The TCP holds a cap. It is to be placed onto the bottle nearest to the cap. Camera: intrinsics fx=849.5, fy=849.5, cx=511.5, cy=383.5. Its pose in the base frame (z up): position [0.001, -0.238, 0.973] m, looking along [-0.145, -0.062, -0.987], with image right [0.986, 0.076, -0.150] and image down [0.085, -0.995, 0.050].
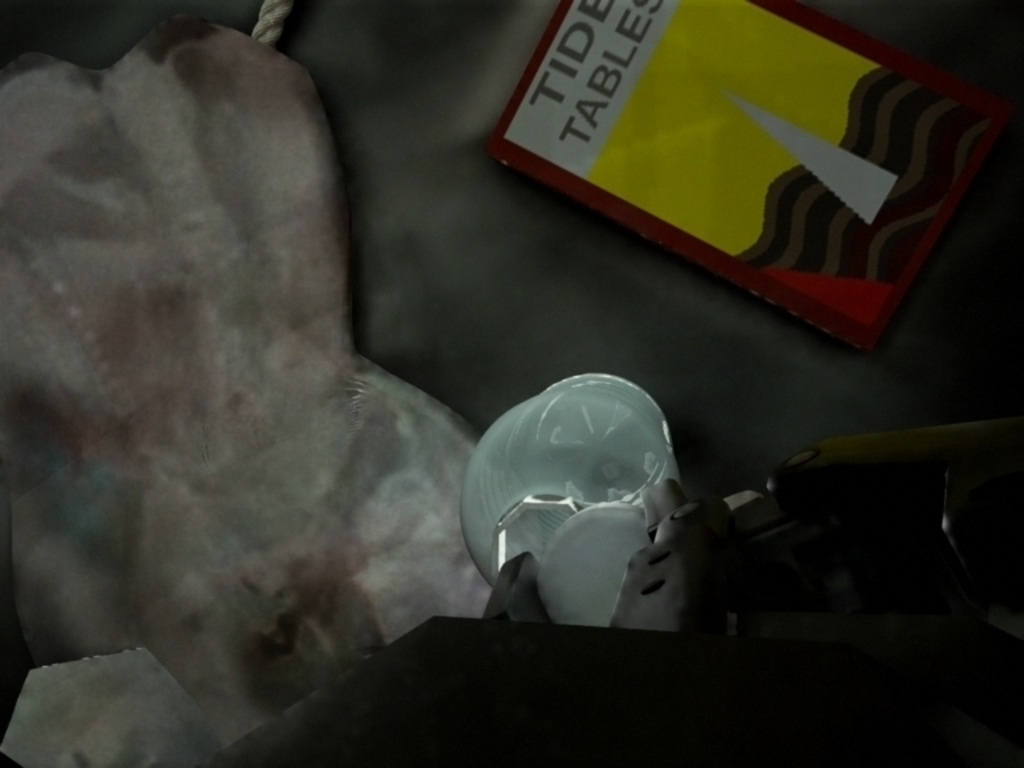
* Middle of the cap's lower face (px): (615,573)
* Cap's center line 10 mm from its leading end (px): (611,582)
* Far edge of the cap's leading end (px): (596,642)
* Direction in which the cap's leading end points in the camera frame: [0.20, 0.05, 0.98]
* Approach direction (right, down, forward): [0.15, -0.05, 0.99]
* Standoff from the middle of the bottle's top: 4 mm
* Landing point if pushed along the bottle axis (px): (616,568)
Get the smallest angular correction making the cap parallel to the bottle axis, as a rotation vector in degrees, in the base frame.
[6, 3, 0]
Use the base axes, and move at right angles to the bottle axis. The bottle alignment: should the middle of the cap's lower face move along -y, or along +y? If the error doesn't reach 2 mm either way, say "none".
none
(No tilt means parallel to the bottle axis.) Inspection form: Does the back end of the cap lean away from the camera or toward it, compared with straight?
The back end leans 4.8° toward the camera.
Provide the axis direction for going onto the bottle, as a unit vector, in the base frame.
[0.00, 0.00, -1.00]
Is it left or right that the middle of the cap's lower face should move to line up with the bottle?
Left
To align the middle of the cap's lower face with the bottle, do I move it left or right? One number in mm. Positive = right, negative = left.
-15
